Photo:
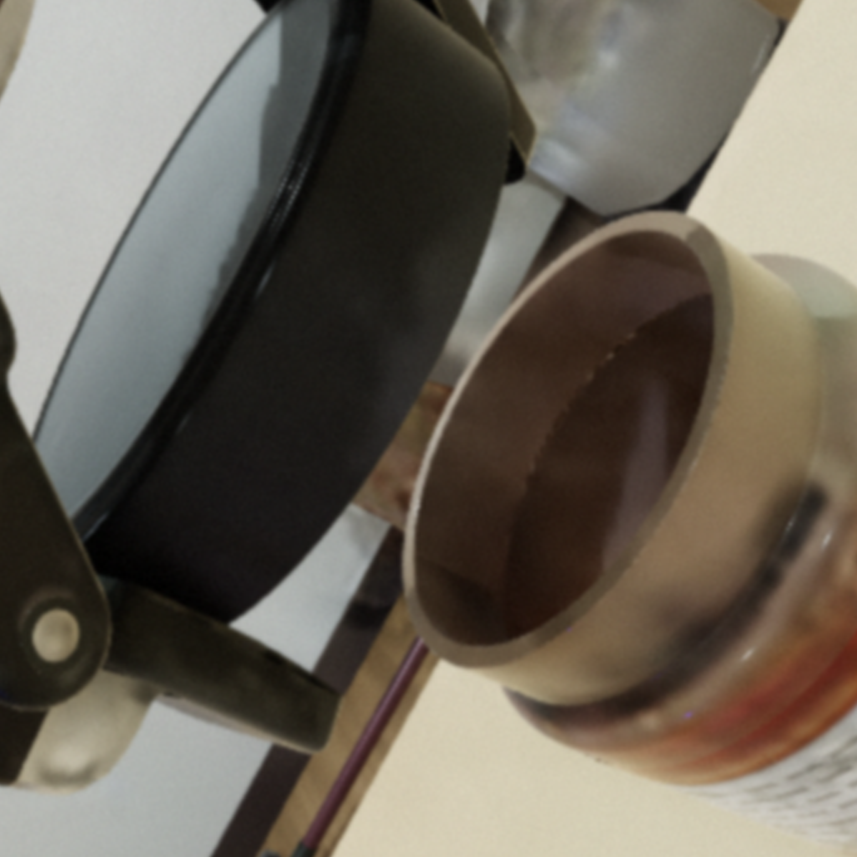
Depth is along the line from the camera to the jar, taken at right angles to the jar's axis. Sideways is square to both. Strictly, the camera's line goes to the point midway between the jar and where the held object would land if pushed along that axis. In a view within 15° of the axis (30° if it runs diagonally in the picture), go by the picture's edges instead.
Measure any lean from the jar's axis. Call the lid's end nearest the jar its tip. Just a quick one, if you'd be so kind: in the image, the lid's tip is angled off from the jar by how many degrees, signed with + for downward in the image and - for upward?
+3°
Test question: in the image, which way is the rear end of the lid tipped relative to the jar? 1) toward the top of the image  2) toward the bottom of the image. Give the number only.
1
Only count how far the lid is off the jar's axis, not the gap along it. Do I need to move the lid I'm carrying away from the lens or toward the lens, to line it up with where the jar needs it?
I need to move it away from the lens.
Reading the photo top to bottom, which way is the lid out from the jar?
Toward the bottom
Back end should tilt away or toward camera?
away
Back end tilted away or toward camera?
toward
